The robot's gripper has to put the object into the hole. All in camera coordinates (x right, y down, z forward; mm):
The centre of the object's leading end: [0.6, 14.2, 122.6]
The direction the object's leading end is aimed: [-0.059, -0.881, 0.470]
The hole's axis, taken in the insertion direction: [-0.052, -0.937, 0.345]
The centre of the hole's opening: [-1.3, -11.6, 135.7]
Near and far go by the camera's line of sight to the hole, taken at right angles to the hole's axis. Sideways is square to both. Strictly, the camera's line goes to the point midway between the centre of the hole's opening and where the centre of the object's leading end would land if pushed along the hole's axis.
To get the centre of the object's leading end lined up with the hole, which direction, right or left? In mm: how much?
0 mm
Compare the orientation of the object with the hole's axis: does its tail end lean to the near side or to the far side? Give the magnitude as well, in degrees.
7.9 degrees to the near side
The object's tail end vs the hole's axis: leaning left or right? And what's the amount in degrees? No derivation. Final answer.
0.5 degrees right
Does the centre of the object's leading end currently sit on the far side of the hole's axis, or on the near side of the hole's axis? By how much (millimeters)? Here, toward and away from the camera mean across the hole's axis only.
3 mm to the near side
